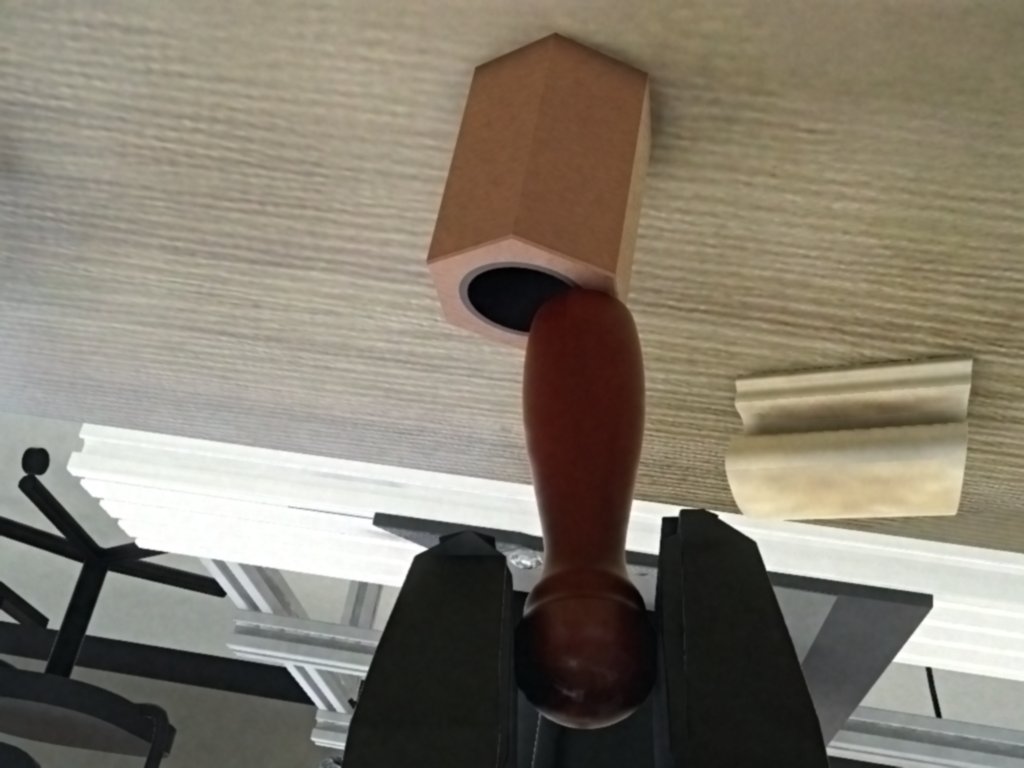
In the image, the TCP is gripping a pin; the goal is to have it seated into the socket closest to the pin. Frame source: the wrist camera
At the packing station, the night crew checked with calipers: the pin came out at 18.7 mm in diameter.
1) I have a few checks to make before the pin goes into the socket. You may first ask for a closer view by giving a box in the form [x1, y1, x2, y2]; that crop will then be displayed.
[290, 188, 870, 768]
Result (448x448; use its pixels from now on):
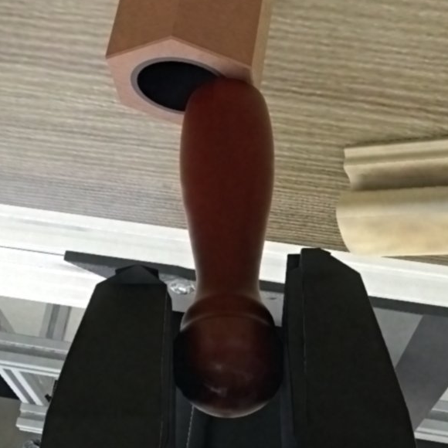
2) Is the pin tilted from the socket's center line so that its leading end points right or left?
Left
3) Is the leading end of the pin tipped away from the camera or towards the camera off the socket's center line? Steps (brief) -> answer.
If it were straight, the pin would be seen about 59° from end-on
It's seen about 39° from end-on
Its back end leans 59 - 39 = 20° towards the camera, so its leading end points away from the camera
Answer: Away
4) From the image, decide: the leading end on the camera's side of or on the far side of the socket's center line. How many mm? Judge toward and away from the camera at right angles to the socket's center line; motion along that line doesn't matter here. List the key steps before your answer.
Leading end at (226, 108), socket at (182, 87)
Gap along the axis ≈ 3.8 mm
Pushed straight in, it lands at (229, 92)
Its miss has a component of 3.6 px towards the camera
Scale that way ≈ 2.5 px/mm
Offset = 3.6 / 2.5 = 1.4 mm
Answer: Camera's side, 1.4 mm
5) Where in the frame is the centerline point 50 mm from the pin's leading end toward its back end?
(227, 292)
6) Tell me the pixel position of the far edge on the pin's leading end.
(221, 138)
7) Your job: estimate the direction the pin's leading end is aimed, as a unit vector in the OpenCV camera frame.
[0.04, -0.66, 0.75]
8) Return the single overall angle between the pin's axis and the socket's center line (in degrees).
21°
